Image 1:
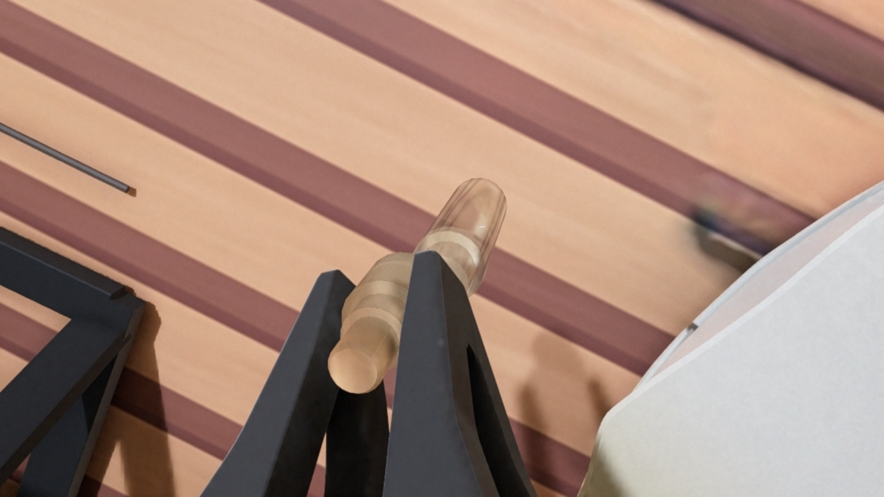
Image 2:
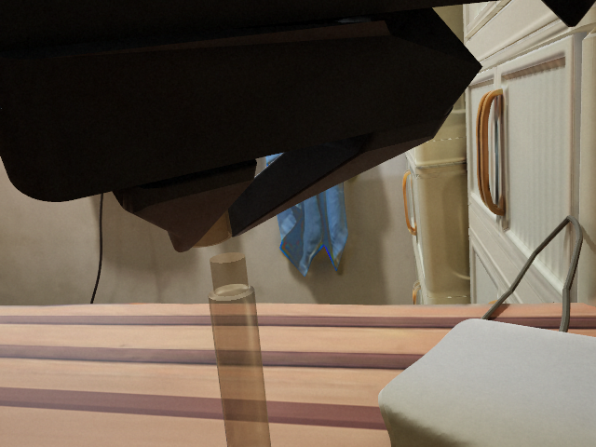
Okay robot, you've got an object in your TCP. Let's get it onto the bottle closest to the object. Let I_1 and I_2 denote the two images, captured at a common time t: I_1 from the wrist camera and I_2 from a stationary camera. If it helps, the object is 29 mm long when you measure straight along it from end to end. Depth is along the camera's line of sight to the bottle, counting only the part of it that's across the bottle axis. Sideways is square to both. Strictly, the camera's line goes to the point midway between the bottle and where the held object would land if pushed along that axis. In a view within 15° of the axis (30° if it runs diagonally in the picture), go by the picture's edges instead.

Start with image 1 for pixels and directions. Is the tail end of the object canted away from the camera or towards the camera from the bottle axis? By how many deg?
6° away
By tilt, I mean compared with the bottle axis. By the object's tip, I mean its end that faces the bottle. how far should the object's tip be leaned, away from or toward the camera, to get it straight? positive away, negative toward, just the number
+6°
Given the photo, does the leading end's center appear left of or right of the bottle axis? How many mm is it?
4.4 mm left
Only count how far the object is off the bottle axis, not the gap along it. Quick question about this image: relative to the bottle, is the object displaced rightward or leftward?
It's displaced leftward.
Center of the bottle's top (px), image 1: x=438, y=284
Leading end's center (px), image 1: x=405, y=291
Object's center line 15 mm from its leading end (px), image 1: x=380, y=328
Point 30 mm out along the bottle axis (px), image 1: x=406, y=346
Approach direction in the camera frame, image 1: [0.15, -0.25, 0.96]
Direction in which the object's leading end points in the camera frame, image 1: [0.21, -0.33, 0.92]
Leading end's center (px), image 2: x=208, y=238
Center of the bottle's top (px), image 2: x=227, y=257
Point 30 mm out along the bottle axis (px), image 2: x=214, y=156
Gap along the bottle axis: 6.4 mm
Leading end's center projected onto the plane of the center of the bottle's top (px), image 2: x=211, y=259
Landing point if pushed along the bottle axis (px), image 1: x=412, y=280
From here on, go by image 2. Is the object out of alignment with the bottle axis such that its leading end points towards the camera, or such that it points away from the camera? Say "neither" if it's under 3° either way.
Away
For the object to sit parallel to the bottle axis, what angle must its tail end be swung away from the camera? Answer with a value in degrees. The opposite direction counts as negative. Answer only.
5
